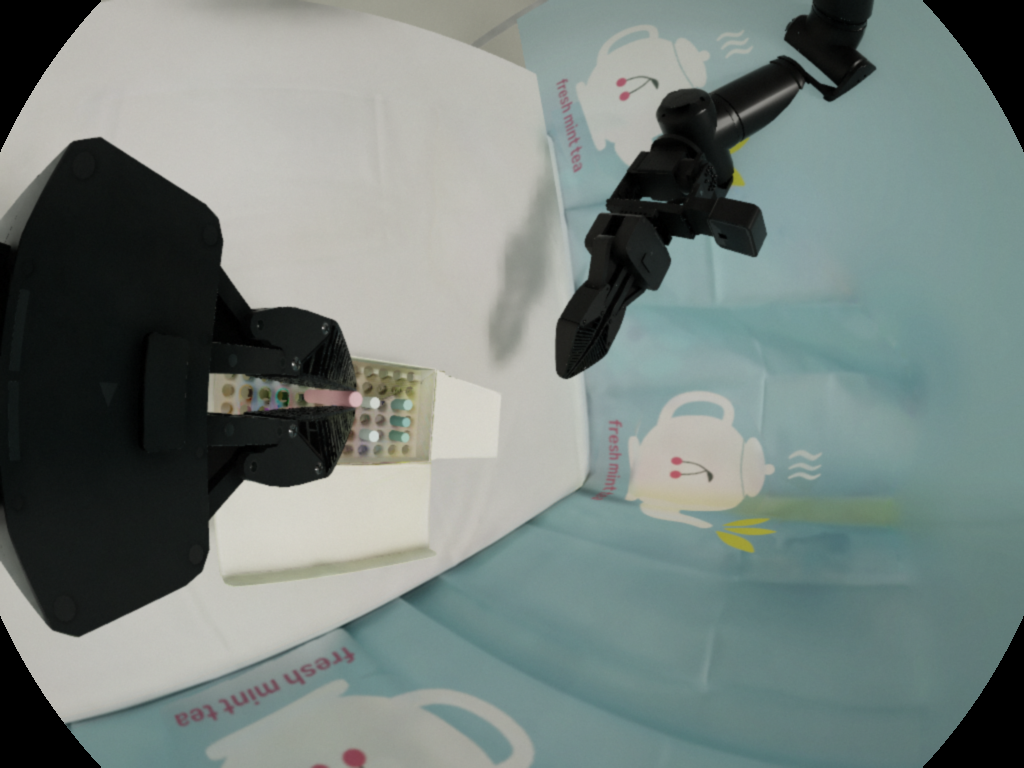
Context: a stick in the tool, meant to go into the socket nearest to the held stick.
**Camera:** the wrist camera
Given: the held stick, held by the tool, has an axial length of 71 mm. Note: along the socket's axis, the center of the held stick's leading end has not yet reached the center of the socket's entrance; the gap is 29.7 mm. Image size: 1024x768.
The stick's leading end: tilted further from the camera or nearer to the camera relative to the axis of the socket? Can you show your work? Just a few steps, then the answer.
Leading end at (309, 396)
50 mm back along its center line: (339, 398)
If it were straight, that would be at (336, 398)
The difference has a component of 2.8 px further from the camera
At about 1.67 px/mm, that's 2.8 / 1.67 = 1.7 mm
Its back end leans asin(1.7 / 50) = 2° that way, so its leading end points nearer to the camera
Answer: nearer

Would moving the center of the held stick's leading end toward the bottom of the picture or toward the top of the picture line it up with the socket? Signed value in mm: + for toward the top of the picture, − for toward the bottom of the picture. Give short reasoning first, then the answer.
Leading end at (309, 396), socket at (300, 397)
Gap along the axis ≈ 29.7 mm
Pushed straight in, it lands at (297, 394)
Its miss has a component of 2.5 px toward the top of the picture
Scale that way ≈ 1.4 px/mm
Offset = 2.5 / 1.4 = 1.8 mm
Answer: -1.8

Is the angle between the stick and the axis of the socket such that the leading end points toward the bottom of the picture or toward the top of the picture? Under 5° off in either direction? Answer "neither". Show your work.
Leading end at (309, 396)
50 mm back along its center line: (339, 398)
If it were straight, that would be at (336, 398)
The difference has a component of 0.6 px toward the top of the picture
At about 1.86 px/mm, that's 0.6 / 1.86 = 0.3 mm
Its back end leans asin(0.3 / 50) = 0° that way
Answer: neither

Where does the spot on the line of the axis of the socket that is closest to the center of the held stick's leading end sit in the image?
(312, 399)

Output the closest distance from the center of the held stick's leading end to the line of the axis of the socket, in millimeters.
3.1 mm
